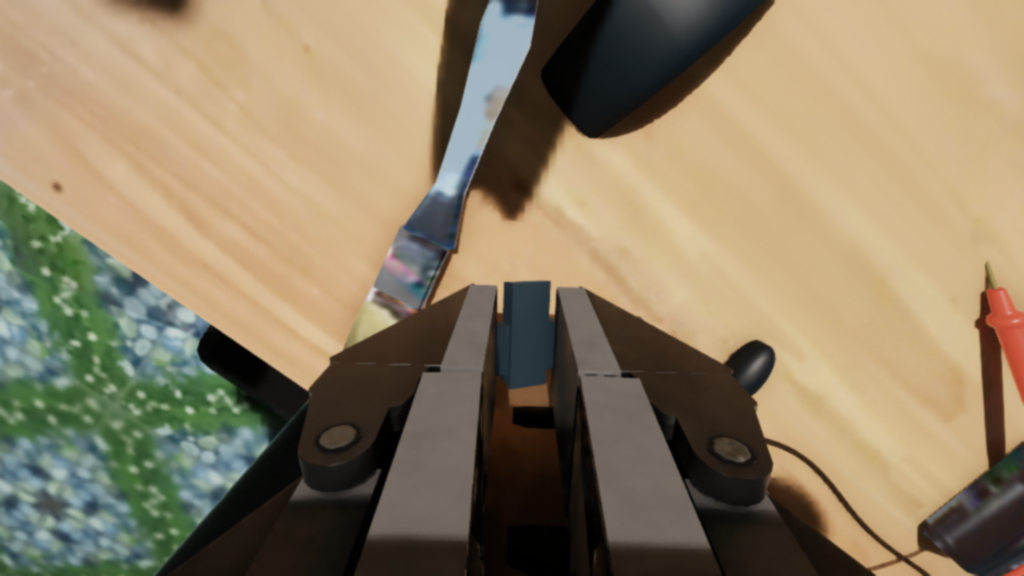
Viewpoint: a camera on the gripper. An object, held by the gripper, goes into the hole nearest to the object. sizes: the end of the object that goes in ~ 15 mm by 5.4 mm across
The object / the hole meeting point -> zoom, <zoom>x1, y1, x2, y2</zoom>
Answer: <zoom>340, 190, 660, 510</zoom>
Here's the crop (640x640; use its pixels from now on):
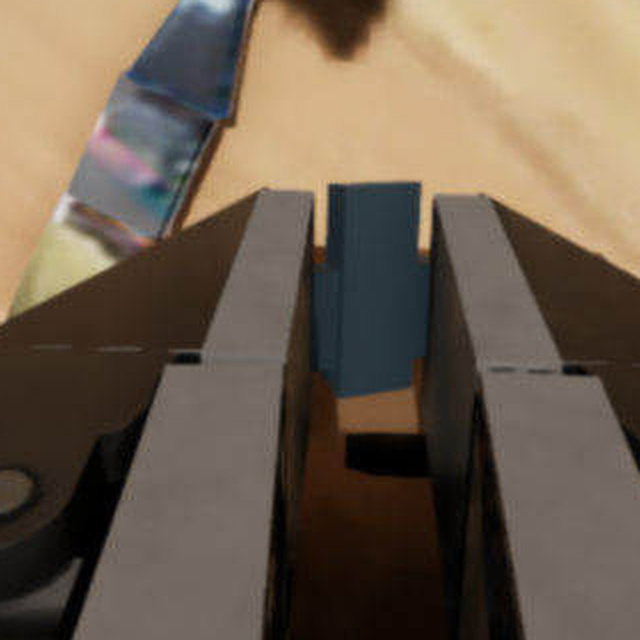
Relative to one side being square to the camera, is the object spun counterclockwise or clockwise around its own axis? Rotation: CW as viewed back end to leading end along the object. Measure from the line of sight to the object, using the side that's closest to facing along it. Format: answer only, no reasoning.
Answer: counterclockwise
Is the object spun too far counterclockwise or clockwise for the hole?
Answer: Counterclockwise
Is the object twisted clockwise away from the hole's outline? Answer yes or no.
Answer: No
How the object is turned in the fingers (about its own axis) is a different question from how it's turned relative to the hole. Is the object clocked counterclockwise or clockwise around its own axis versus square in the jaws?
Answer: counterclockwise
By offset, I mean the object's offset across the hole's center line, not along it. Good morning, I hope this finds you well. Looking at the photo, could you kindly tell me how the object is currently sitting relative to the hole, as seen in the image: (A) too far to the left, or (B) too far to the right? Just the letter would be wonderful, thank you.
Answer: A
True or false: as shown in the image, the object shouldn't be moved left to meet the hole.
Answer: True
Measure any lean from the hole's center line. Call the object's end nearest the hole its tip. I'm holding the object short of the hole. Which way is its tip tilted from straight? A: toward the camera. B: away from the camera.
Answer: A
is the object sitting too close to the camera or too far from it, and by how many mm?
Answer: too close to the camera, 7 mm
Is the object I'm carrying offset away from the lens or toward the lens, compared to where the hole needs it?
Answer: It's offset toward the lens.
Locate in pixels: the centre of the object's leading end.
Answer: [366, 385]
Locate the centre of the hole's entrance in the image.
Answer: [419, 454]
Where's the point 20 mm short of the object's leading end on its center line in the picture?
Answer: [371, 215]
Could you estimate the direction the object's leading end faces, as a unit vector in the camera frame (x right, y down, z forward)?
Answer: [-0.02, 0.98, 0.18]
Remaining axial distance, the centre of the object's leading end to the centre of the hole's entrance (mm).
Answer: 14 mm
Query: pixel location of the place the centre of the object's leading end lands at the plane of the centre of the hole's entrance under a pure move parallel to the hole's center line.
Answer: [364, 484]
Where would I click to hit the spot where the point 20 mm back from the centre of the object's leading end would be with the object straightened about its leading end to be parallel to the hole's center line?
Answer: [370, 221]
